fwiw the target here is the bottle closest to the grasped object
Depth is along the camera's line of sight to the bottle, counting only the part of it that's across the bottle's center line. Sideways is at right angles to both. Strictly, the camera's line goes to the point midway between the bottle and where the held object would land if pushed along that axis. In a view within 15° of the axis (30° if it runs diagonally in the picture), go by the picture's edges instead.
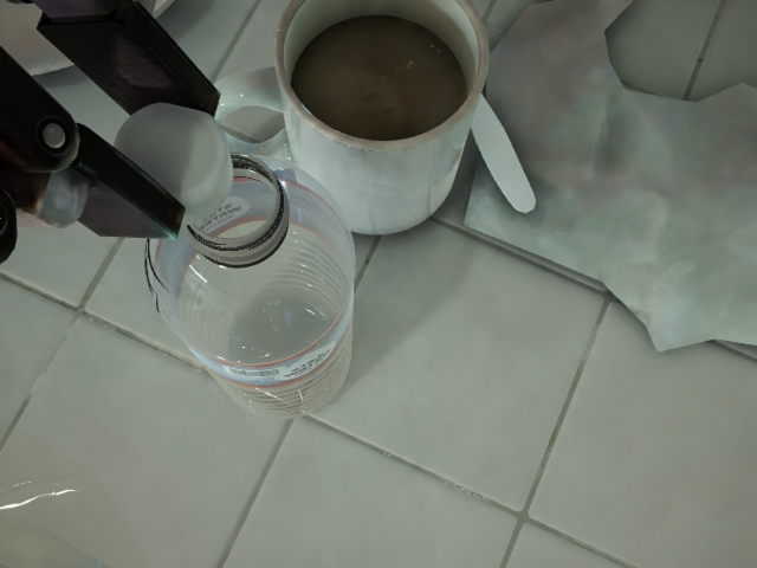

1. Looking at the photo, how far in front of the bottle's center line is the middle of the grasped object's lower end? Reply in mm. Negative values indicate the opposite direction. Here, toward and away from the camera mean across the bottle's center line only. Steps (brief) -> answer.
Leading end at (177, 174), bottle at (230, 195)
Gap along the axis ≈ 10.3 mm
Pushed straight on, it lands at (185, 191)
Its miss has a component of 19.5 px away from the viewer
Scale that way ≈ 3.79 px/mm
Offset = 19.5 / 3.79 = 5.1 mm
So: -5.1

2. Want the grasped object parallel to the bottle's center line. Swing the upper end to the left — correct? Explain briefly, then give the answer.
Leading end at (177, 174)
10 mm back along its center line: (171, 156)
If it were straight, that would be at (168, 156)
The difference has a component of 2.9 px to the right
At about 4.58 px/mm, that's 2.9 / 4.58 = 0.6 mm
Its upper end leans asin(0.6 / 10) = 3° that way, so its leading end points to the left
So: yes

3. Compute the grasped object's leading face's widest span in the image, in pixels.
113 px

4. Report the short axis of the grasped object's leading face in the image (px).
102 px

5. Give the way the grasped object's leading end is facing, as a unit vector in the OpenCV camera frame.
[-0.10, 0.29, 0.95]

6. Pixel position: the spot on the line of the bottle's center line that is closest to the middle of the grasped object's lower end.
(224, 178)

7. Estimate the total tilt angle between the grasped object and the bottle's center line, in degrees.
4°
